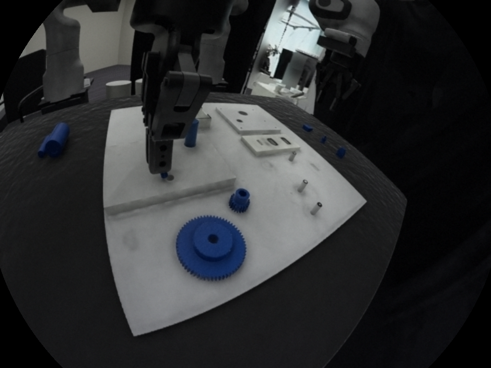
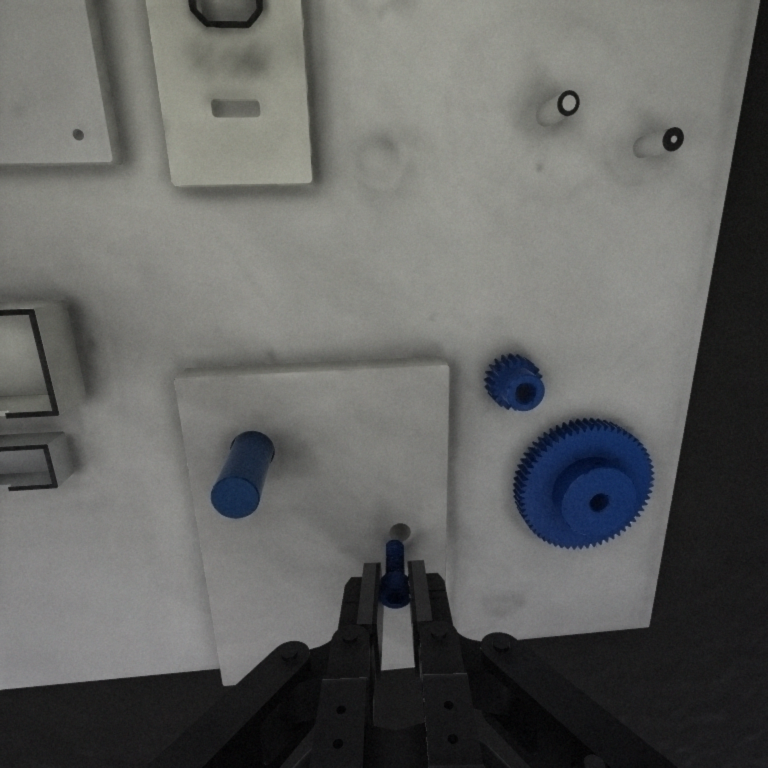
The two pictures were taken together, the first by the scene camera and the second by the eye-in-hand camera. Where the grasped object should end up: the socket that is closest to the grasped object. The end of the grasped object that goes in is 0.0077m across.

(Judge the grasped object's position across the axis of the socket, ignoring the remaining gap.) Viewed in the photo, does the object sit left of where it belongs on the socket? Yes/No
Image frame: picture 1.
Yes
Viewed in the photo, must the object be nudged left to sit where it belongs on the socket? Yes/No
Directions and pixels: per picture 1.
No
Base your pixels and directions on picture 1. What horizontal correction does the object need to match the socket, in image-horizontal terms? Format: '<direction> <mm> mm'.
right 5.8 mm
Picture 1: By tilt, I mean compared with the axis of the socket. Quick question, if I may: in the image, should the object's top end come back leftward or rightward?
It should come back 11° rightward.
